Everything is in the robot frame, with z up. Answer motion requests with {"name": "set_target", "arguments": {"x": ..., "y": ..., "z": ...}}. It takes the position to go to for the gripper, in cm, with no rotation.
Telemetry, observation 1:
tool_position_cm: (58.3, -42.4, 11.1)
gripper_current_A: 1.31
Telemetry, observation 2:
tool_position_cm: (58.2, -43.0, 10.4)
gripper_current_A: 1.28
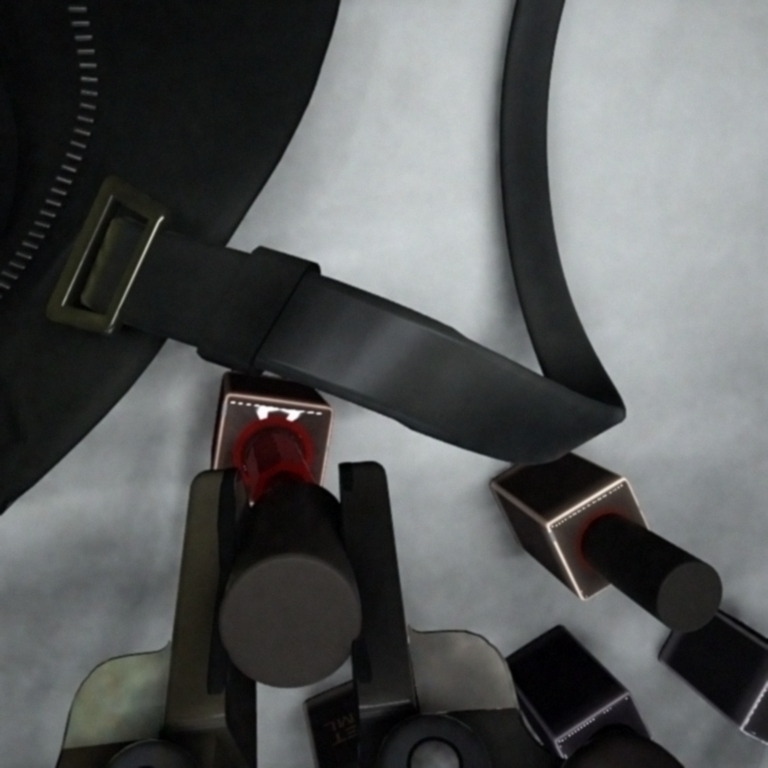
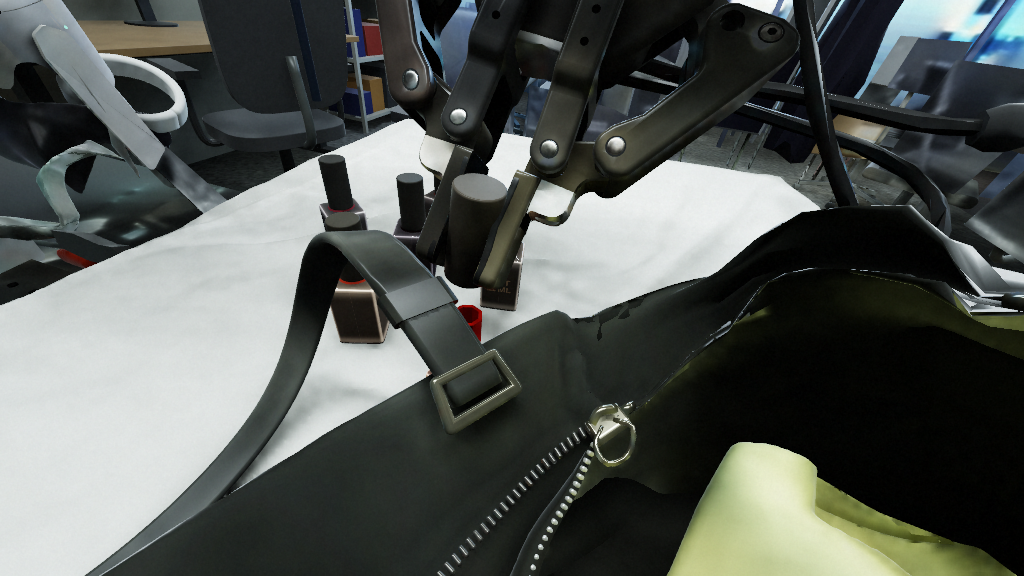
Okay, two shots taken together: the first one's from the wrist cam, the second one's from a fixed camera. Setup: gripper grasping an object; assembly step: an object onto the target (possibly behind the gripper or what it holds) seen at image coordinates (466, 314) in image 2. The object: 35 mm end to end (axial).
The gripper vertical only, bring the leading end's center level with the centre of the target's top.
{"name": "set_target", "arguments": {"x": 58.2, "y": -43.0, "z": 8.3}}
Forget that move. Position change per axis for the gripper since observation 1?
(-0.1, -0.6, -0.7)
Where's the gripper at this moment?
(58.2, -43.0, 10.4)
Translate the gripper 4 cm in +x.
{"name": "set_target", "arguments": {"x": 62.2, "y": -43.0, "z": 10.4}}
